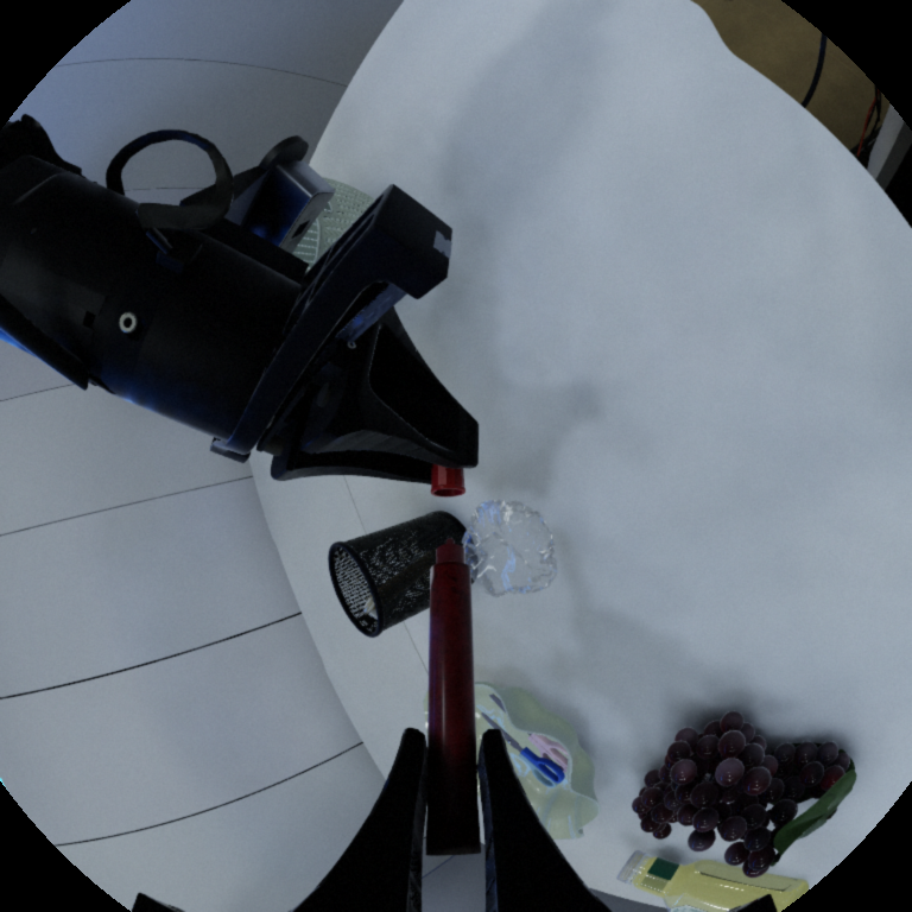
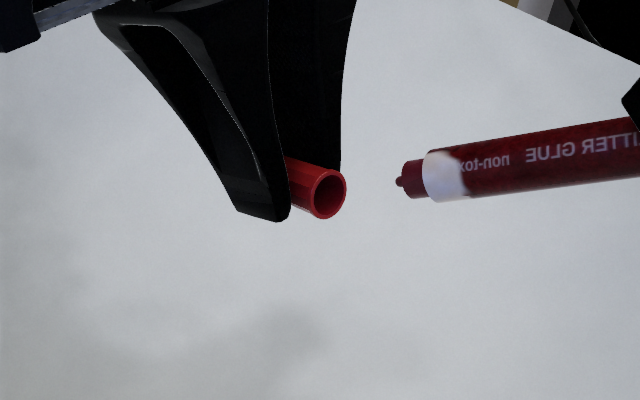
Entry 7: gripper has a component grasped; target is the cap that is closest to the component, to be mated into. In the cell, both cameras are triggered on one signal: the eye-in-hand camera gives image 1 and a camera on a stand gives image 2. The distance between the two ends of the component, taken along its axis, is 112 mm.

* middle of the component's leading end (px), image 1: (450, 538)
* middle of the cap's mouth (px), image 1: (448, 492)
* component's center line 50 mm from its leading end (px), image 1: (451, 670)
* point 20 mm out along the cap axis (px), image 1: (449, 540)
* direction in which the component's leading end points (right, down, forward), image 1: [-0.01, -0.74, 0.68]
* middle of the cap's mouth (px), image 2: (328, 195)
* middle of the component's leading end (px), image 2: (396, 182)
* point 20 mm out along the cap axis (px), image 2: (379, 214)
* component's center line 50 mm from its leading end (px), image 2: (565, 157)
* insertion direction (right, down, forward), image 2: [-0.68, -0.26, 0.68]
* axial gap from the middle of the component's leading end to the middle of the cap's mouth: 20.4 mm
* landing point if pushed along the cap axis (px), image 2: (343, 164)
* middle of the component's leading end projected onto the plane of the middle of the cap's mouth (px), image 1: (448, 486)
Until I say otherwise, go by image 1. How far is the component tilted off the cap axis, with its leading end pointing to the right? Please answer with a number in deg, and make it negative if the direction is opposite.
1.5
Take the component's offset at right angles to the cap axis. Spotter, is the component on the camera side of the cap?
Yes
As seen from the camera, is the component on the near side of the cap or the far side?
near
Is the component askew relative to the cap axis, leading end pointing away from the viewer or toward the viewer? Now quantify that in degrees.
away, 22.3°
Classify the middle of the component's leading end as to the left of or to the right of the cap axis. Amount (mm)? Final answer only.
right, 0.3 mm
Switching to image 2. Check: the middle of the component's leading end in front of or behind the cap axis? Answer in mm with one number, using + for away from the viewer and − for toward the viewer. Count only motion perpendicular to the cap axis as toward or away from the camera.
1.4
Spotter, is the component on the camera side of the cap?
No
